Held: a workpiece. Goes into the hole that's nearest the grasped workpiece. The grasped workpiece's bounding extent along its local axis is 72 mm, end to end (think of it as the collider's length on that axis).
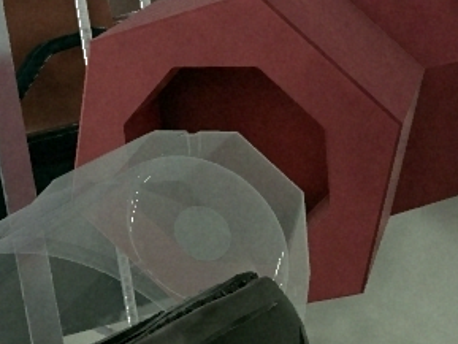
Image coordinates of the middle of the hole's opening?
[224, 167]
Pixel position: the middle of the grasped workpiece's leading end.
[206, 227]
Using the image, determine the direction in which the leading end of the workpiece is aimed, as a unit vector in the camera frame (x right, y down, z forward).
[0.28, -0.26, 0.92]
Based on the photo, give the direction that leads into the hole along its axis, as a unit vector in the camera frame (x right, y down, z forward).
[0.29, -0.27, 0.92]
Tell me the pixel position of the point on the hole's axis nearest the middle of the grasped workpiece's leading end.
[180, 223]
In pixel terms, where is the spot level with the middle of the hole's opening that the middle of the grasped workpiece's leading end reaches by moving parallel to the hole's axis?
[247, 170]
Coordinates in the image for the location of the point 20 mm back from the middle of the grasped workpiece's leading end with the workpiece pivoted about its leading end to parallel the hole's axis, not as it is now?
[173, 272]
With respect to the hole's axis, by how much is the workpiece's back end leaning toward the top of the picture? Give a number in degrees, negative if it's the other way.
0.4
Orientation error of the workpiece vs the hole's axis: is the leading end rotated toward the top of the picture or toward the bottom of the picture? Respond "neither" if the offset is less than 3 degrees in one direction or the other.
neither
